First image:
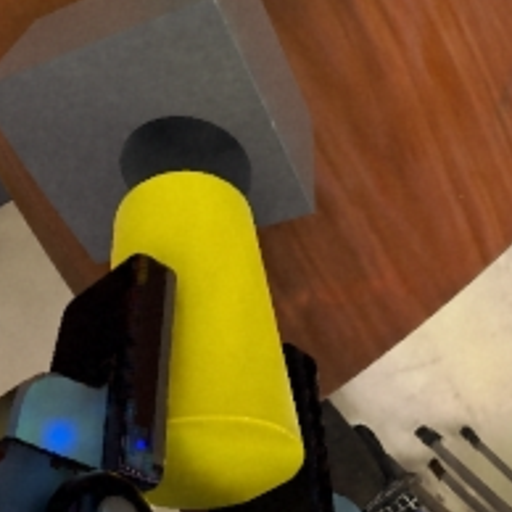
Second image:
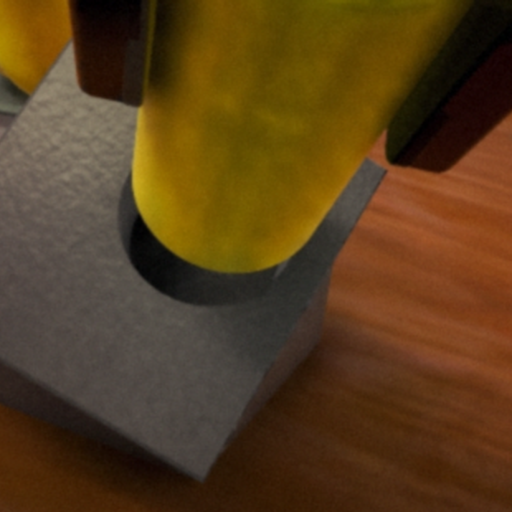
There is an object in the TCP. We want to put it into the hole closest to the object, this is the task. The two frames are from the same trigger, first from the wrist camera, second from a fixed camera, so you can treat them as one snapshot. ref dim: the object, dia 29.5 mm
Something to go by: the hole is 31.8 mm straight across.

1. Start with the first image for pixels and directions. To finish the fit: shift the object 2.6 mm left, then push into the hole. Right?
Not yet. Tilt the object's tail end 10 deg left and 7 deg farther from the camera, pivoting on its leading end. Then make that move, and guide it straight in.
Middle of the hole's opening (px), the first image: (184,171)
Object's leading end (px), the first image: (183,226)
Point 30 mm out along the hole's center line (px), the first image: (161,264)
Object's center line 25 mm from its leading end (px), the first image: (189,311)
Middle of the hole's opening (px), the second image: (209,216)
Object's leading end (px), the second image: (230,183)
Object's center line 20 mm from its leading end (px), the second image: (257,112)
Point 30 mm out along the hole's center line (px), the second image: (217,164)
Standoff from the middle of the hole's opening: 18.0 mm
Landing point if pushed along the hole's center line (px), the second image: (223,211)
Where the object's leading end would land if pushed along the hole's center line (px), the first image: (195,174)
